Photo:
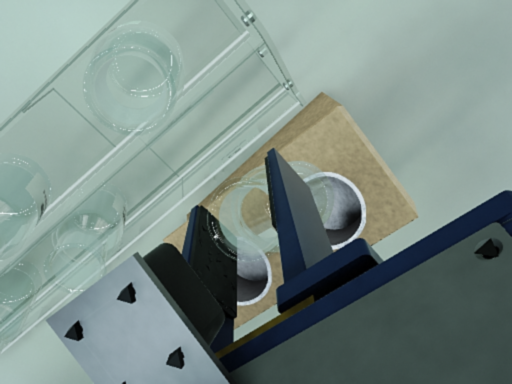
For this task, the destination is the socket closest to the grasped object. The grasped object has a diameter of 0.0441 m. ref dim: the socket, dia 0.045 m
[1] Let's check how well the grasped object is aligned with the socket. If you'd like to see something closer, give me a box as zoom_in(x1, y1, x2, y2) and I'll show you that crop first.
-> zoom_in(200, 120, 380, 300)
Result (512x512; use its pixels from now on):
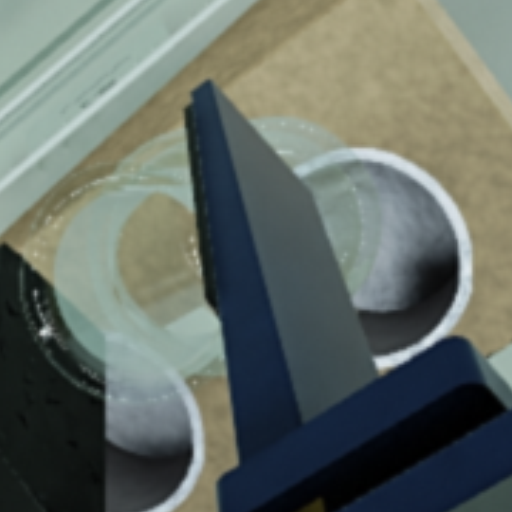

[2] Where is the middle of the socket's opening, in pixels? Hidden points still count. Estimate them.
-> (357, 260)

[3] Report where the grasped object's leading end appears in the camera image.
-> (281, 220)

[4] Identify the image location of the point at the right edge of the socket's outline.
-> (462, 267)

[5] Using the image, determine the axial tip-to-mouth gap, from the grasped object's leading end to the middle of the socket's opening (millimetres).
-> 15.3

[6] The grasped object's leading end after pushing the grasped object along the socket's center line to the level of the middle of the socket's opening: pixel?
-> (293, 206)

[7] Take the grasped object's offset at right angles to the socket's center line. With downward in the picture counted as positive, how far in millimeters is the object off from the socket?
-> -11.4 mm

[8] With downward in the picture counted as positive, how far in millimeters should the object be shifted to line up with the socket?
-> +11.4 mm

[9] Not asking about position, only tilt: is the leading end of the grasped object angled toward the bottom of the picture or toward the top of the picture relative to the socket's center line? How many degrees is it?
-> 6.1° down

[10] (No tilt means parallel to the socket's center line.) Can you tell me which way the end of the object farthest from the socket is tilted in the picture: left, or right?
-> Left

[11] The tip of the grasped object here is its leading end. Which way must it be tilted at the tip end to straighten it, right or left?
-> left

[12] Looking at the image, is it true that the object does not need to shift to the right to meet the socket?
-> No

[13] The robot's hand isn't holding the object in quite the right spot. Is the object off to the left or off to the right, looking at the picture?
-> It's off to the left.
